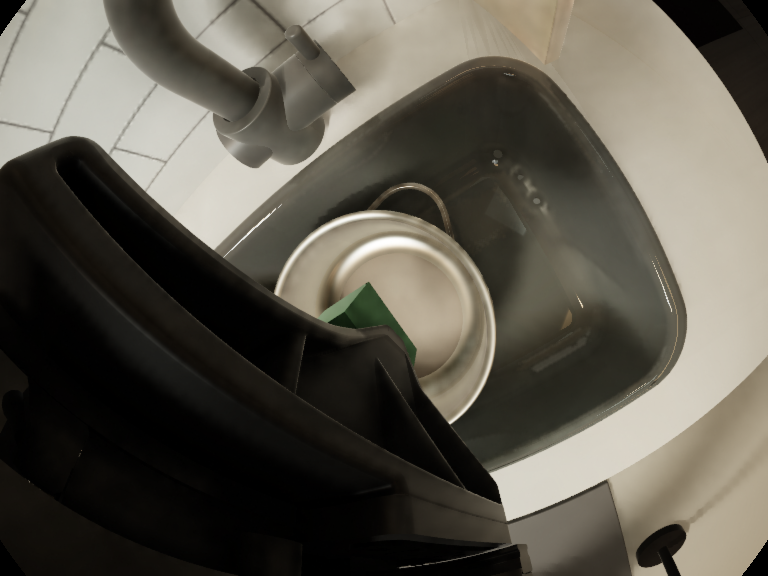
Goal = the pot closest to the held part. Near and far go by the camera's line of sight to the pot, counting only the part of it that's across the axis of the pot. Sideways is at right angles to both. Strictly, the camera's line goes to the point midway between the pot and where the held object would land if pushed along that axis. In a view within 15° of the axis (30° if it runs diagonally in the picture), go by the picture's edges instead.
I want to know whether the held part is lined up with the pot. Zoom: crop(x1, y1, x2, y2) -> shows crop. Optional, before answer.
crop(100, 116, 560, 576)
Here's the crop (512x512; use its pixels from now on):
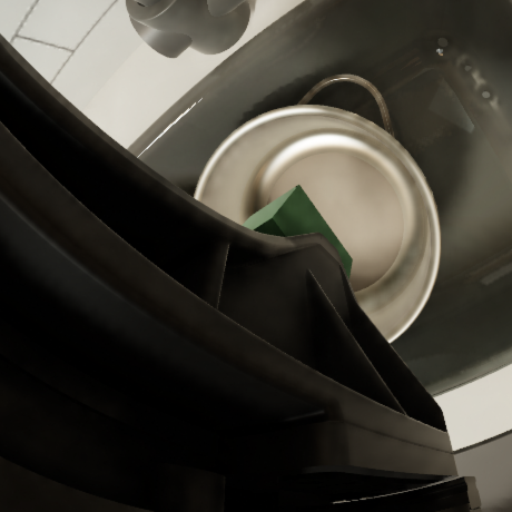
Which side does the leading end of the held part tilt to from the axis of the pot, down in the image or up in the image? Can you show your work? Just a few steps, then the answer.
Leading end at [301, 238]
10 mm back along its center line: [295, 248]
If it were straight, that would be at [292, 243]
The difference has a component of 6.7 px down in the image
At about 2.58 px/mm, that's 6.7 / 2.58 = 2.6 mm
Its tail end leans asin(2.6 / 10) = 15° that way, so its leading end points up in the image
Final answer: up
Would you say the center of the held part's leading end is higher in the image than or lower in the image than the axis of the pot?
higher
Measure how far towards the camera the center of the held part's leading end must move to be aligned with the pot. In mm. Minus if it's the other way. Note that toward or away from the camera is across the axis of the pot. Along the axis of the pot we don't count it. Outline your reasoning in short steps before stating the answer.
Leading end at [301, 238], pot at [300, 243]
Gap along the axis ≈ 9.0 mm
Pushed straight in, it lands at [308, 234]
Its miss has a component of 11.4 px towards the camera
Scale that way ≈ 2.1 px/mm
Offset = 11.4 / 2.1 = 5.4 mm
Final answer: -5.4
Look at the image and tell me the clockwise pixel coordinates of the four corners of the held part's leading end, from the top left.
[250, 216], [299, 183], [353, 259], [302, 285]
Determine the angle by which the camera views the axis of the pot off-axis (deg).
24°
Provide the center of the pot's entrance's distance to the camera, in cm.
15.6 cm
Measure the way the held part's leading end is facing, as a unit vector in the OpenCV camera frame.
[0.17, -0.29, 0.94]
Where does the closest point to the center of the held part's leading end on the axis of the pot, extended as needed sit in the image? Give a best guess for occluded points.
[292, 247]
